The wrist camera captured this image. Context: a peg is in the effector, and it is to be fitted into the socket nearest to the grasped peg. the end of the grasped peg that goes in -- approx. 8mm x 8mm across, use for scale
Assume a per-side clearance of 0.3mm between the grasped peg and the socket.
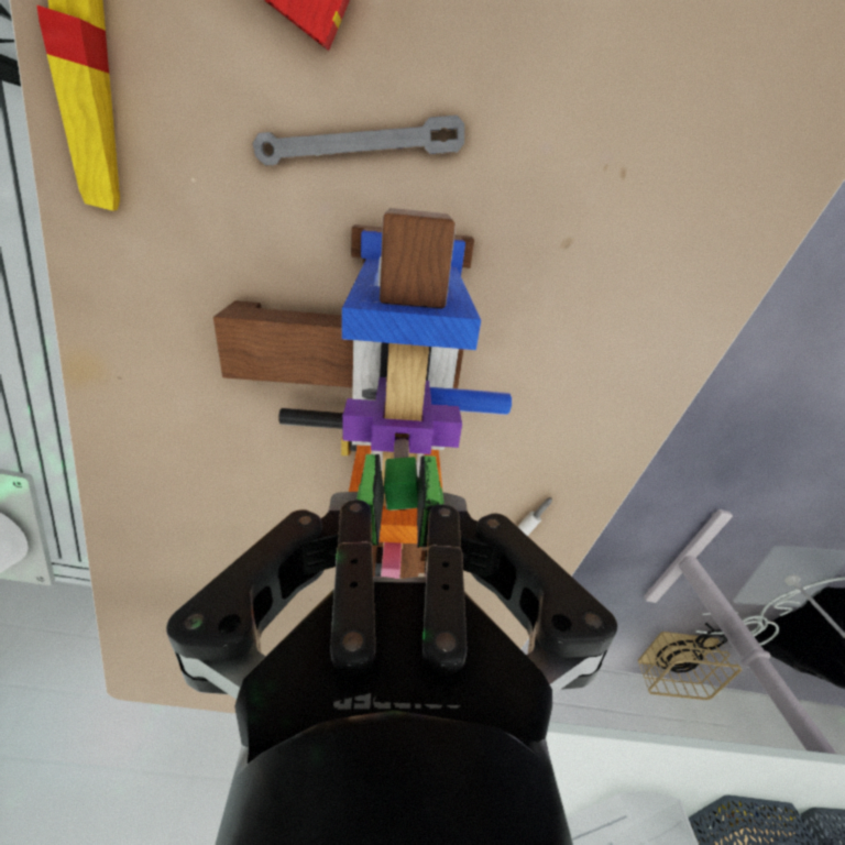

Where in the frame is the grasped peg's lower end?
[401, 442]

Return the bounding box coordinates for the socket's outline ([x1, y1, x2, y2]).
[393, 433, 410, 447]

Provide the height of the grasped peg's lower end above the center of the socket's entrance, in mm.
5.5 mm

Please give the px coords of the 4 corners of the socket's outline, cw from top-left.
[394, 433], [410, 434], [409, 447], [393, 446]

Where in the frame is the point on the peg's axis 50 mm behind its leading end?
[401, 495]

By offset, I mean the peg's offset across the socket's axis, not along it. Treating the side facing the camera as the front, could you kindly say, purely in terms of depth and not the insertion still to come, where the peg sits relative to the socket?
In front of it

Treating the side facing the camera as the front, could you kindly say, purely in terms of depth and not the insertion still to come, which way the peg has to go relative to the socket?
Toward the back

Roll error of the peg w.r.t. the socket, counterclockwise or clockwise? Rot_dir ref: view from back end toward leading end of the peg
Counterclockwise

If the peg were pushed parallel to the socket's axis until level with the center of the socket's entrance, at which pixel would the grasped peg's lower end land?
[401, 437]

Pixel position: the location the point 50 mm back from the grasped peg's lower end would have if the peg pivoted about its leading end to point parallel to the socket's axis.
[399, 499]

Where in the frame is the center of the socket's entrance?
[401, 440]

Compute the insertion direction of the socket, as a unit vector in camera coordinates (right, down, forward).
[-0.02, -0.51, 0.86]

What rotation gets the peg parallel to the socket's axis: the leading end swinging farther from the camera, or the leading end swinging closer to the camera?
Closer

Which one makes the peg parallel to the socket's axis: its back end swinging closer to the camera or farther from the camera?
Farther
